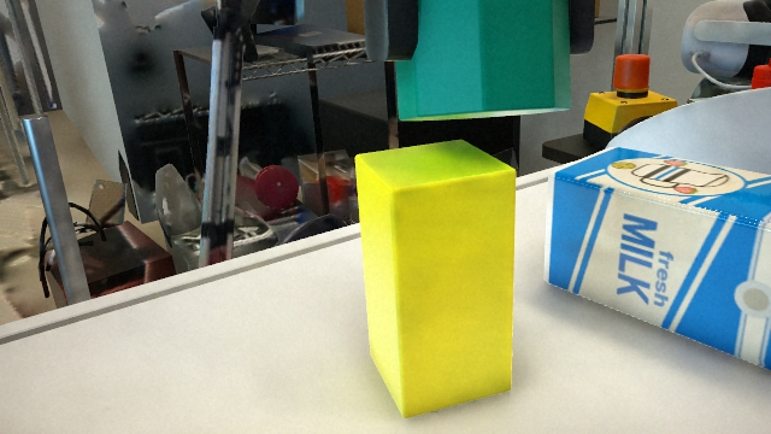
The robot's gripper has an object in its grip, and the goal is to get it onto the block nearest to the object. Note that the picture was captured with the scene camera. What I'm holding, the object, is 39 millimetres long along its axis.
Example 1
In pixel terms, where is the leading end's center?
[483, 115]

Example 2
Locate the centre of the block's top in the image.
[430, 160]

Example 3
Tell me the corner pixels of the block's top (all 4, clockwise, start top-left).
[352, 153], [463, 137], [518, 168], [389, 189]

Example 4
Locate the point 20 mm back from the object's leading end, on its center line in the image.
[480, 28]

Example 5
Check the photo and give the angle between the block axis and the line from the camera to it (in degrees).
73 degrees

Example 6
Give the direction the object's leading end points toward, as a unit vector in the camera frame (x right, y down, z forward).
[0.06, 0.99, 0.12]

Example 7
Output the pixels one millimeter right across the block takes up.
4.3

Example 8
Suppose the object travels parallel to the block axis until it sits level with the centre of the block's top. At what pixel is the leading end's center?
[483, 151]

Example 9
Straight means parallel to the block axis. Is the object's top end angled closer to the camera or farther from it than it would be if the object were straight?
It's angled farther from the camera.

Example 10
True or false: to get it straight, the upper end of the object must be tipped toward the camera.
True

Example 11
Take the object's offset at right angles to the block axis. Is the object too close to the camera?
No.

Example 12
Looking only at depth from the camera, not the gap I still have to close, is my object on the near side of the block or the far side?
It's on the far side.

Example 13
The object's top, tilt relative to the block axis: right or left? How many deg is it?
Left, 2 degrees

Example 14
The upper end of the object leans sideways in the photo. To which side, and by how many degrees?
Left, 2°
